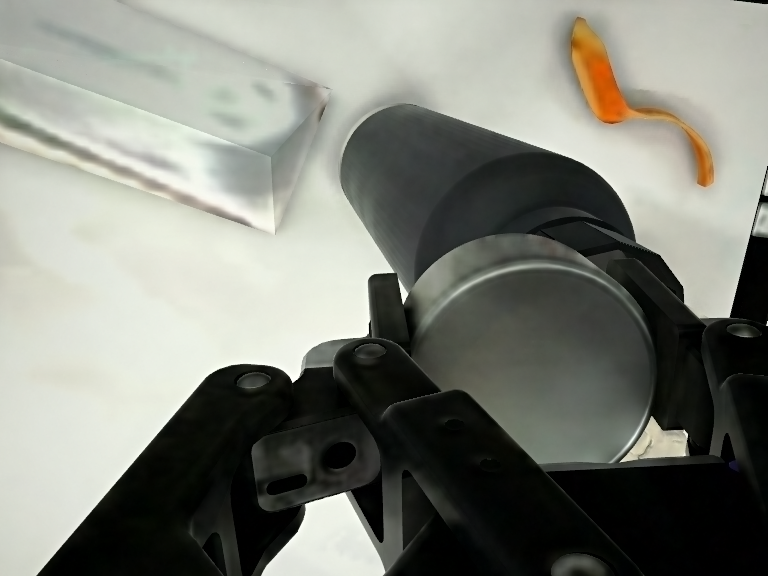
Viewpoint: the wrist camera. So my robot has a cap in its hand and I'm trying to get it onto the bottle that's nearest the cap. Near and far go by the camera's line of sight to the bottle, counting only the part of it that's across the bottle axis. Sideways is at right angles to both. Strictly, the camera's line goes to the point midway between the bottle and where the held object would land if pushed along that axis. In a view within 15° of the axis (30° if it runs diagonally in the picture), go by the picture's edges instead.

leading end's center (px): (508, 344)
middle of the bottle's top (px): (604, 328)
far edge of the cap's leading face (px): (585, 416)
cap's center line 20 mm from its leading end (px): (526, 379)
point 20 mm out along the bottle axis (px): (645, 360)
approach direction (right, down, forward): [-0.17, -0.31, 0.94]
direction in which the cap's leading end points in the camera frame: [-0.02, -0.26, 0.97]
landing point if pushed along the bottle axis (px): (488, 321)
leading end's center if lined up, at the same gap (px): (633, 351)
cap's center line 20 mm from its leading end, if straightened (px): (542, 383)
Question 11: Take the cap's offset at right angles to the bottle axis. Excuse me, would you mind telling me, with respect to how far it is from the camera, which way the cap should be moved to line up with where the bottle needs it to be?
Farther from the camera
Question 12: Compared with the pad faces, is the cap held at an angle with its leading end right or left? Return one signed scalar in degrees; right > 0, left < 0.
+2
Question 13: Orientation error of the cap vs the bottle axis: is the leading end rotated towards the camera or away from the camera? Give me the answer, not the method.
away
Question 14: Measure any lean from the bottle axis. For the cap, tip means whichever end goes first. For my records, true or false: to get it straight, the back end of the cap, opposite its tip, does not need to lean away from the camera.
False
